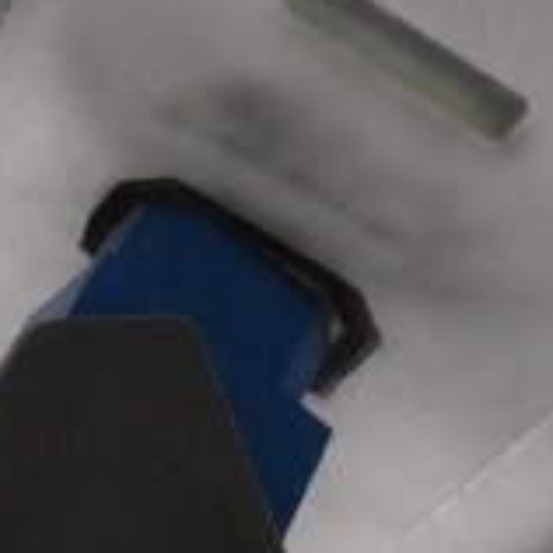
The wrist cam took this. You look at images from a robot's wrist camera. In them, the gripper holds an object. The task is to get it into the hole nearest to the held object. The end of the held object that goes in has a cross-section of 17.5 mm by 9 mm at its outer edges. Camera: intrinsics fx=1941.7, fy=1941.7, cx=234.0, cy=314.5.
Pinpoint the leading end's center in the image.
[231, 276]
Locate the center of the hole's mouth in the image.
[233, 279]
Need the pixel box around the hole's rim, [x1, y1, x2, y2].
[107, 204, 341, 365]
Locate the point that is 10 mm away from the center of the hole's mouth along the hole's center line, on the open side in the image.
[183, 375]
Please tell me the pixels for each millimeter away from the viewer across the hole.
8.2
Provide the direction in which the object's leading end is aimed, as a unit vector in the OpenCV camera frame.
[0.37, -0.69, 0.62]
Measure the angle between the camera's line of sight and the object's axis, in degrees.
51°
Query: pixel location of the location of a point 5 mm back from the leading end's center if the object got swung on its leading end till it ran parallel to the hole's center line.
[206, 324]
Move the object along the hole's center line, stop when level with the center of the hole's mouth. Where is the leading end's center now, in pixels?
[240, 259]
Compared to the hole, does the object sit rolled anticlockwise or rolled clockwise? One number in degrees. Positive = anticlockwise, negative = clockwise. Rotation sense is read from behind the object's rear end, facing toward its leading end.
-10
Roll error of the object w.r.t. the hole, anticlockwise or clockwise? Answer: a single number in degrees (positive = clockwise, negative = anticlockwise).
10
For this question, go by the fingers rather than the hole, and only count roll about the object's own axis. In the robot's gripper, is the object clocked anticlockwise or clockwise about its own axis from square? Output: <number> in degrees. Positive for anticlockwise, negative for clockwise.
-3
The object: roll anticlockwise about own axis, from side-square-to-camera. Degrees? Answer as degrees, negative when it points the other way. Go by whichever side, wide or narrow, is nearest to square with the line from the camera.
-16
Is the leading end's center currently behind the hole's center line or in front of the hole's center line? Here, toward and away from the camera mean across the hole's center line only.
In front
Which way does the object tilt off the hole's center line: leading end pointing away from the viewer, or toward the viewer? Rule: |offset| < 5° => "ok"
ok
